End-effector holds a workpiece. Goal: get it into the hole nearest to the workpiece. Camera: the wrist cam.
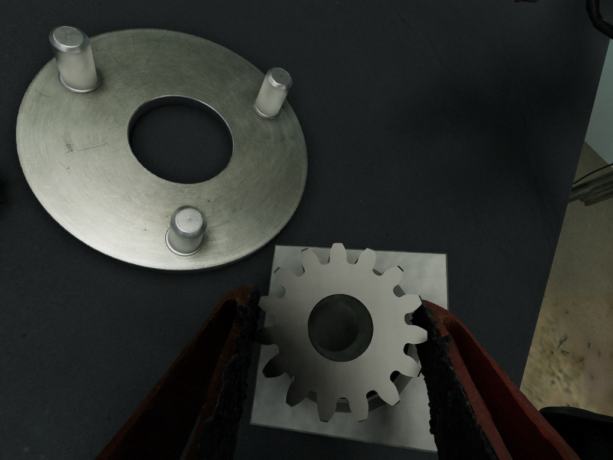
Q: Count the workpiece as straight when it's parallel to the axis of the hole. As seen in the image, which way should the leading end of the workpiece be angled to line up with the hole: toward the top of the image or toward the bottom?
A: bottom
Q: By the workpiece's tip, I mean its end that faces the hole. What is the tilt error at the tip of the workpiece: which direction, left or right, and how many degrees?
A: Left, 9°
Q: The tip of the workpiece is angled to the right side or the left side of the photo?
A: It is angled to the left side.
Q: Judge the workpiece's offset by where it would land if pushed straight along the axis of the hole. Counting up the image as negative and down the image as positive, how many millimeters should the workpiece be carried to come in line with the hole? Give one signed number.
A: +1.1 mm
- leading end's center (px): (334, 325)
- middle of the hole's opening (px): (347, 333)
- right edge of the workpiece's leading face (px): (402, 324)
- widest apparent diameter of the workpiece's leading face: 141 px
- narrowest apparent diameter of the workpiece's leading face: 135 px
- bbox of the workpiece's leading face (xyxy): [266, 258, 402, 399]
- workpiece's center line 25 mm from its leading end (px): (340, 327)
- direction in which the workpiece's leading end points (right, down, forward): [0.02, 0.25, 0.97]
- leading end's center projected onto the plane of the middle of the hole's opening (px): (338, 330)
